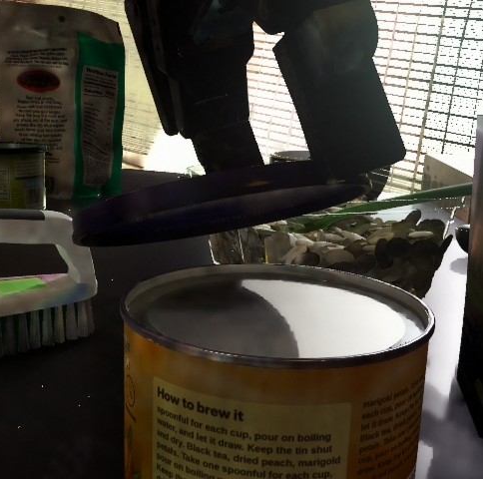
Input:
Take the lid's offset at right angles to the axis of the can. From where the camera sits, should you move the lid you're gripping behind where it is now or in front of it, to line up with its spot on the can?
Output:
In front
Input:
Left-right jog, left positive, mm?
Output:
-16 mm
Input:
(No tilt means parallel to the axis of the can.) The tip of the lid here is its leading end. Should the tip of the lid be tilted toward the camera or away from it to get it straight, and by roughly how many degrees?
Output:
Away from the camera, 16°
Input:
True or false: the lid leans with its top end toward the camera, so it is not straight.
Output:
False
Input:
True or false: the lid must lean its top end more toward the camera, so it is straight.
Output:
True
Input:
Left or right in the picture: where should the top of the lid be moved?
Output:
Right
